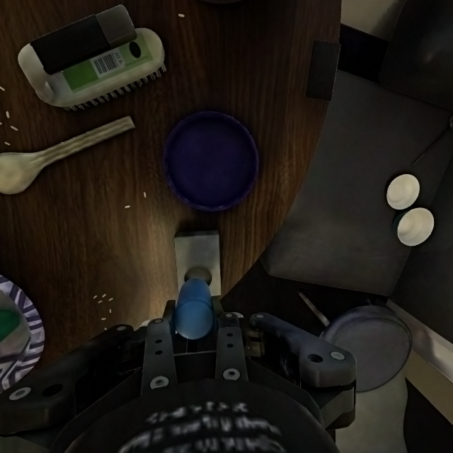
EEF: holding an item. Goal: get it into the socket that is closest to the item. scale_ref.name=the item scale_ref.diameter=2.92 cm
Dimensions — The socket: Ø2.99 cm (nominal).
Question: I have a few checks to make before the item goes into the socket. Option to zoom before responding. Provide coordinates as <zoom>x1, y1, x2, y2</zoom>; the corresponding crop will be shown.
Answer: <zoom>140, 230, 260, 350</zoom>
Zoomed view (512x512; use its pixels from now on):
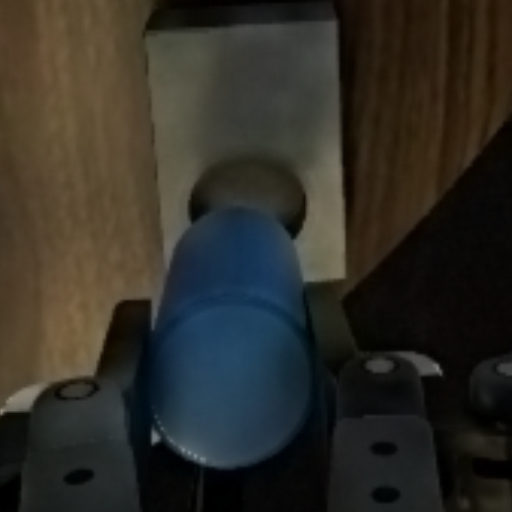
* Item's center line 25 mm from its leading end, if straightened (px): [232, 333]
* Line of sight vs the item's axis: 17.6 deg
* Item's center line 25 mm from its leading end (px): [233, 308]
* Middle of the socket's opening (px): [248, 208]
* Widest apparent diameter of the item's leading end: 131 px
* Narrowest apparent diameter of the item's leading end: 125 px

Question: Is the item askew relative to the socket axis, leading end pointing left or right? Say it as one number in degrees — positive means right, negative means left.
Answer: -0.3

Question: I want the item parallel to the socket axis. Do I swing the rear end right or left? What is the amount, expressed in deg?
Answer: Left, 0.3 deg
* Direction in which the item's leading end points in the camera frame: [-0.13, -0.02, 0.99]
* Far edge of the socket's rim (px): [246, 261]
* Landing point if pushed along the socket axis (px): [237, 216]
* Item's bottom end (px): [235, 269]

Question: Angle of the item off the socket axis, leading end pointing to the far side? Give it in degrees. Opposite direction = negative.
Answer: 12.4

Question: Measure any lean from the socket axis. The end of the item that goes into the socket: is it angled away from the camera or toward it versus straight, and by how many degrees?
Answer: Away from the camera, 12.4°

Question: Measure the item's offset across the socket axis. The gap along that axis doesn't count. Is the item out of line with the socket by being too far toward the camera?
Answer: No

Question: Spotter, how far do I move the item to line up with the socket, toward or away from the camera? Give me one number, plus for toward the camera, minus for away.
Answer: +2.3 mm
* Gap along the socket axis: 25.7 mm
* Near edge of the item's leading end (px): [237, 205]
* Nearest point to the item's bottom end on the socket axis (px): [246, 260]
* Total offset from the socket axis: 3.5 mm
